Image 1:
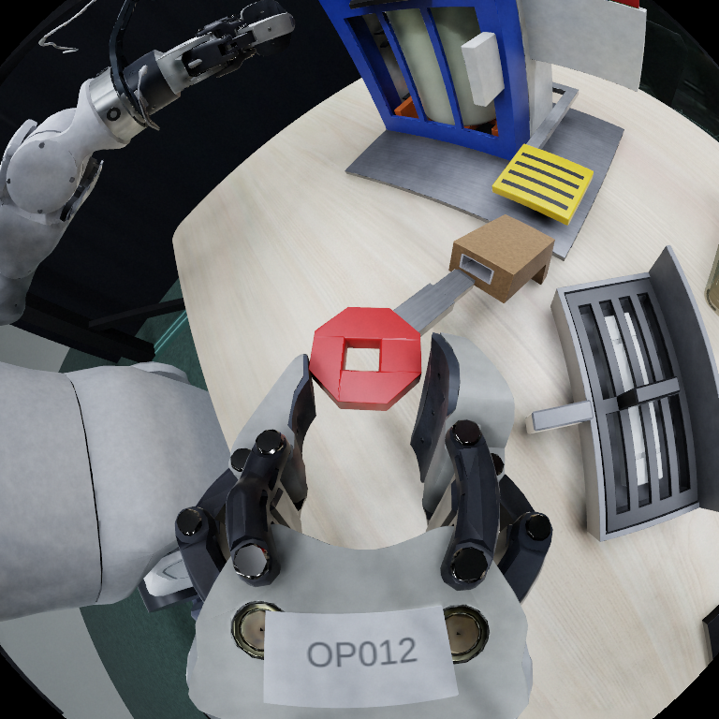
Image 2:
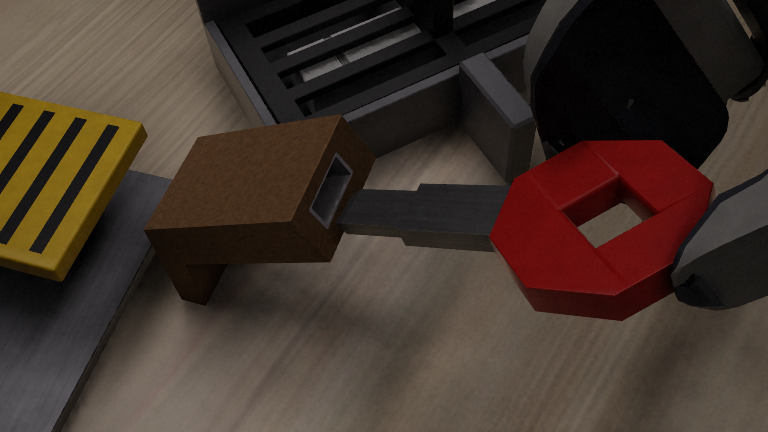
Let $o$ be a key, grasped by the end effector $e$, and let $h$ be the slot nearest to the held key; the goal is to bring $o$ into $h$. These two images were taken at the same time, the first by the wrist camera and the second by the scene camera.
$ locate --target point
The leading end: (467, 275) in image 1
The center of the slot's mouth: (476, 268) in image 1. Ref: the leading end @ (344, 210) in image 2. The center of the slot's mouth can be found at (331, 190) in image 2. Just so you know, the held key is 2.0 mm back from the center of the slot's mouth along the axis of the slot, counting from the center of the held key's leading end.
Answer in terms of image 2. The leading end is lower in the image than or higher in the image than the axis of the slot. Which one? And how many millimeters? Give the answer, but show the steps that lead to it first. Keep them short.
Leading end at (344, 210), slot at (331, 190)
Gap along the axis ≈ 2.0 mm
Pushed straight in, it lands at (338, 211)
Its miss has a component of 21.2 px down in the image
Scale that way ≈ 4.02 px/mm
Offset = 21.2 / 4.02 = 5.3 mm
So: 5.3 mm lower

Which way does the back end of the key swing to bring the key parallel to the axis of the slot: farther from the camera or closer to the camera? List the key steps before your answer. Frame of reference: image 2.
If it were straight, the key would be seen about 50° from end-on
It's seen about 54° from end-on
Its back end leans 54 - 50 = 4° farther from the camera, so its leading end points closer to the camera
So: Closer

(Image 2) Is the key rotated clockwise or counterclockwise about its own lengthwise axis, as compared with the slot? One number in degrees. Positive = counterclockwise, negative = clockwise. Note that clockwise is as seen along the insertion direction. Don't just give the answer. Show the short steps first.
Across its leading end, its midline runs from (335, 226) to (353, 195)
Matched to the slot, that would run from (336, 228) to (352, 193)
So it's rolled about 7° clockwise
So: -7

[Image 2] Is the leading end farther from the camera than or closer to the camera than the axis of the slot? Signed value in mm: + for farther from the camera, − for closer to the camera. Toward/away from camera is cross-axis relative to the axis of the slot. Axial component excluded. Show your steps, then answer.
Image 2: leading end at (344, 210), slot at (331, 190)
Image 1: leading end at (467, 275), slot at (476, 268)
Let g be the gap along the axis, d the offset away from image 2's camera, and s the offset downward in image 2
s ≈ 5.3 mm
In image 2 it looks 2.7 mm out along the axis: 0.75 g + 0.66 d - 0.01 s = 2.7
In image 1 it looks 0.4 mm across the axis (down is positive): 0.96 d - 0.29 s = 0.4
Solving: g = 1.9 mm, d = 2.0 mm
So: 2.0
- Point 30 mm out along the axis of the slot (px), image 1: (437, 295)
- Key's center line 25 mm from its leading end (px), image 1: (433, 302)
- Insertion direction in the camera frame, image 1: [0.75, -0.54, 0.39]
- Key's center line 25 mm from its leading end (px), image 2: (432, 215)
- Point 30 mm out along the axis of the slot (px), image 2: (431, 181)
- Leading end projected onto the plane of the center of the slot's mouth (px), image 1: (469, 274)
